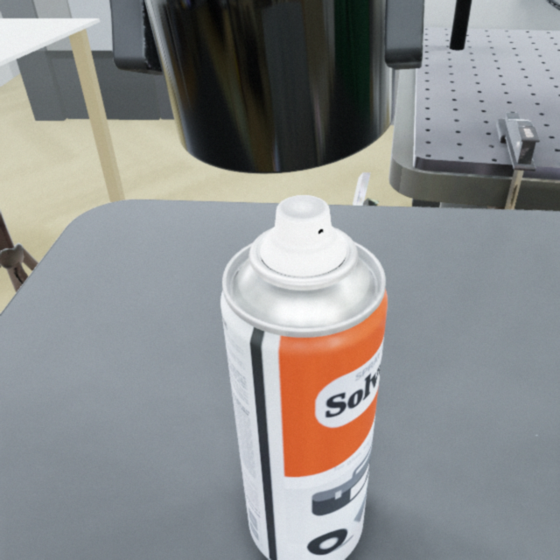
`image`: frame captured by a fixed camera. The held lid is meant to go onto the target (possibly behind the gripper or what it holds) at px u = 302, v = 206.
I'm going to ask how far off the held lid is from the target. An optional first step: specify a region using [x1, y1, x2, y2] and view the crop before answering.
[110, 0, 450, 340]
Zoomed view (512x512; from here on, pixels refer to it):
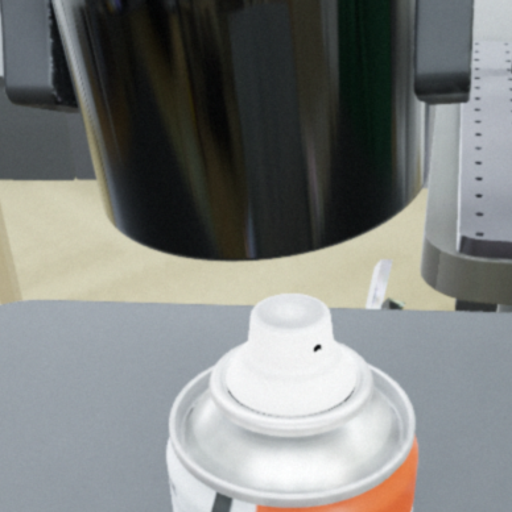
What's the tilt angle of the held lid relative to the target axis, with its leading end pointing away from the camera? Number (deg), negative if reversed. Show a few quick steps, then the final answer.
Leading end at [263, 173]
20 mm back along its center line: [248, 47]
If it were straight, that would be at [259, 43]
The difference has a component of 3.0 px nearer to the camera
At about 1.8 px/mm, that's 3.0 / 1.8 = 1.7 mm
Its upper end leans asin(1.7 / 20) = 5° that way, so its leading end points further from the camera
Final answer: 5
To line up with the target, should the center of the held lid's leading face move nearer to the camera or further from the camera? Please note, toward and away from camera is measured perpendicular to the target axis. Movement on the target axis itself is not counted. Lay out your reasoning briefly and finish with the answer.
Leading end at [263, 173], target at [290, 311]
Gap along the axis ≈ 28.5 mm
Pushed straight on, it lands at [267, 323]
Its miss has a component of 11.8 px nearer to the camera
Scale that way ≈ 2.79 px/mm
Offset = 11.8 / 2.79 = 4.2 mm
Final answer: Further
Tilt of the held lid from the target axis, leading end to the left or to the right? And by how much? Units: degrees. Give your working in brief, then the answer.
Leading end at [263, 173]
20 mm back along its center line: [248, 47]
If it were straight, that would be at [259, 43]
The difference has a component of 10.7 px to the left
At about 6.77 px/mm, that's 10.7 / 6.77 = 1.6 mm
Its upper end leans asin(1.6 / 20) = 5° that way, so its leading end points to the right
Final answer: 5° right
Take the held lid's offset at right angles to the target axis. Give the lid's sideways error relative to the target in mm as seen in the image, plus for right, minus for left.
-4.3 mm
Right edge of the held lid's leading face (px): [427, 157]
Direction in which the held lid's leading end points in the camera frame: [0.11, 0.73, 0.67]
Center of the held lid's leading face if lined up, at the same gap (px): [289, 163]
